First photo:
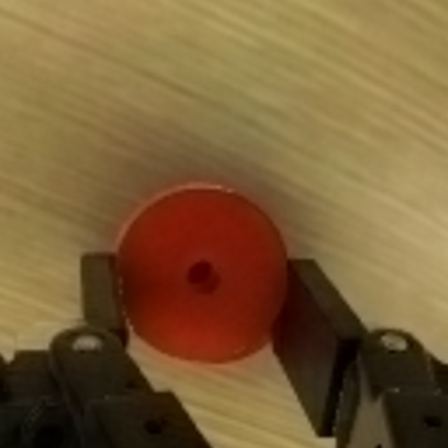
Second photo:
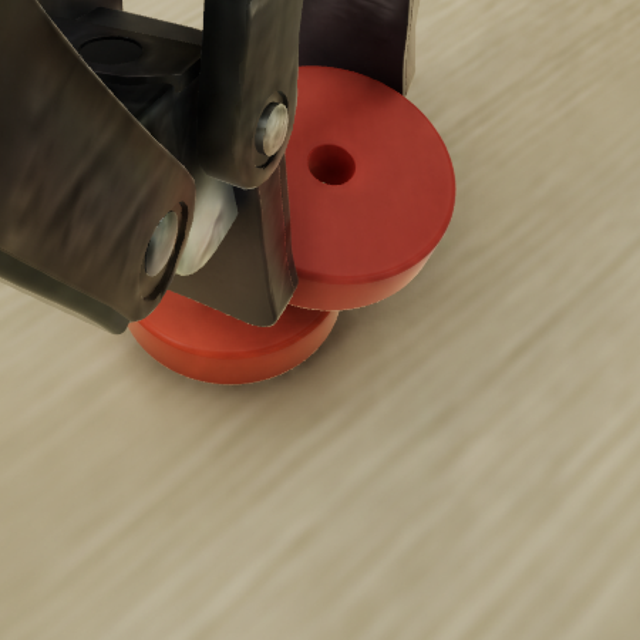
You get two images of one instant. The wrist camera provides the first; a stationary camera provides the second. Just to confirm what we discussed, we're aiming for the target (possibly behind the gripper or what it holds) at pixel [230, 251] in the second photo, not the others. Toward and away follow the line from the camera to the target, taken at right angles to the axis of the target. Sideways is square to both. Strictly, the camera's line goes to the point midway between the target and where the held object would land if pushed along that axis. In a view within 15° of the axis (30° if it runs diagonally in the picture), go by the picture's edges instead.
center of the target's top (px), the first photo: (220, 295)
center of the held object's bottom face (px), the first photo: (196, 268)
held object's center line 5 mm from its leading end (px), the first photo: (200, 272)
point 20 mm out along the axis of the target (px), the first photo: (235, 332)
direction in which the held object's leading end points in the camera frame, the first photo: [-0.02, -0.25, 0.97]
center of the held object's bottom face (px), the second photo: (316, 200)
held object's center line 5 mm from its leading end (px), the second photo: (324, 182)
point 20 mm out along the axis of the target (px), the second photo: (229, 170)
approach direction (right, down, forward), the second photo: [0.01, 0.62, 0.78]
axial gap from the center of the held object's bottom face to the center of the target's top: 10.3 mm
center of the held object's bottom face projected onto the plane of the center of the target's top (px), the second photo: (312, 240)
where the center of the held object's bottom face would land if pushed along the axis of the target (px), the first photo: (190, 252)

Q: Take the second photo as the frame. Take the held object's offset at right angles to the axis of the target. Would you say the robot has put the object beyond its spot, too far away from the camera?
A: Yes

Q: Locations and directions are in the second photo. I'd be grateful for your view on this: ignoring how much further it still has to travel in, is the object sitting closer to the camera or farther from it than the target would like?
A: farther

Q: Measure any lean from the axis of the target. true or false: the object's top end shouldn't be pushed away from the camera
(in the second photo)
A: false

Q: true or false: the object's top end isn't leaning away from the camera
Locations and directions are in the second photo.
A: true
